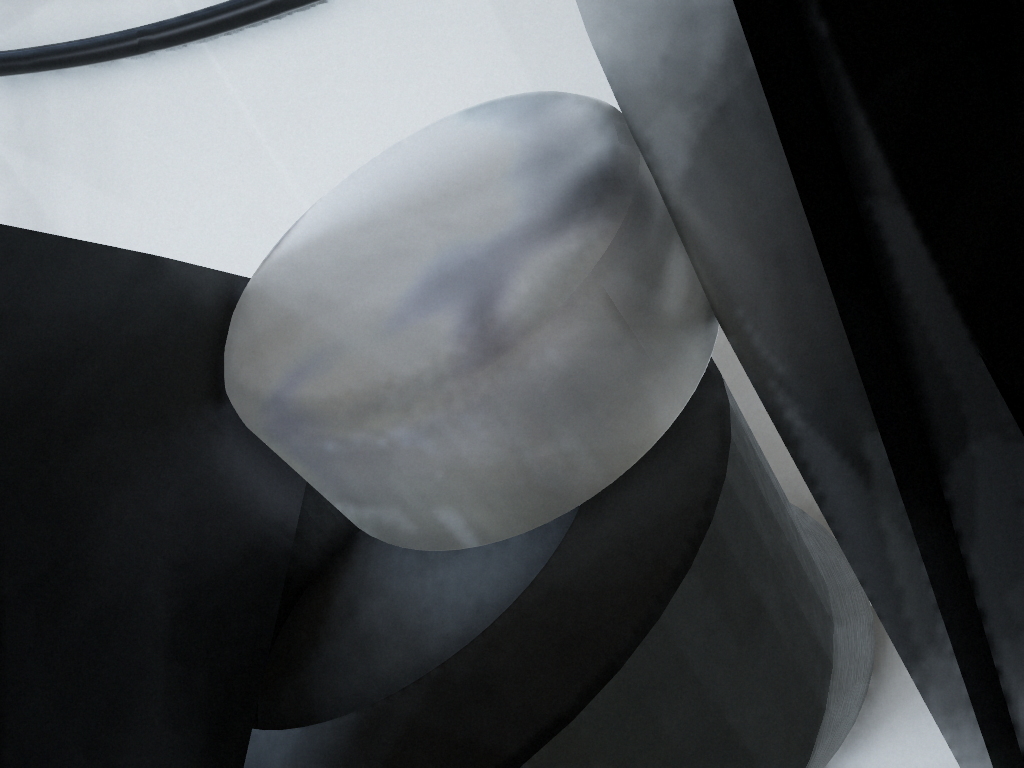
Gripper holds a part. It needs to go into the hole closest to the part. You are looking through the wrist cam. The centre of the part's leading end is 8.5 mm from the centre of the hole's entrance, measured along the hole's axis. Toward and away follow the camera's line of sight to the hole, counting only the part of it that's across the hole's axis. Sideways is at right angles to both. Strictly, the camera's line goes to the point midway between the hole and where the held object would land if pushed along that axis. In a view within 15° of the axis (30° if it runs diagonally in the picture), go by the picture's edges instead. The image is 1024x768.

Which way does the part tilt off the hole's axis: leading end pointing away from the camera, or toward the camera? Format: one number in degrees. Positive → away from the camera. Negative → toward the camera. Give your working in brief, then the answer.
If it were straight, the part would be seen about 64° from end-on
It's seen about 54° from end-on
Its rear end leans 64 - 54 = 10° toward the camera, so its leading end points away from the camera
Final answer: 10
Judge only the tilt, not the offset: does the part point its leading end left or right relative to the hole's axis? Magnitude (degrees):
right, 4 degrees
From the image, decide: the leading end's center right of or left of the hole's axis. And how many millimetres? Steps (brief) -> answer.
Leading end at (512, 368), hole at (386, 528)
Gap along the axis ≈ 8.5 mm
Pushed straight in, it lands at (554, 432)
Its miss has a component of 192.7 px right
Scale that way ≈ 9.99 px/mm
Offset = 192.7 / 9.99 = 19.3 mm
Final answer: right, 19.3 mm
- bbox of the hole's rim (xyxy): [193, 376, 594, 730]
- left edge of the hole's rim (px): (192, 672)
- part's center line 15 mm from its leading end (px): (429, 255)
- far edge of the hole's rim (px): (343, 443)
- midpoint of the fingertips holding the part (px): (449, 246)
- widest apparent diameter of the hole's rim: 478 px
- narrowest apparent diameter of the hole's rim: 233 px
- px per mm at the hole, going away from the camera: 4.9
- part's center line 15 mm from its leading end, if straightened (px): (428, 241)
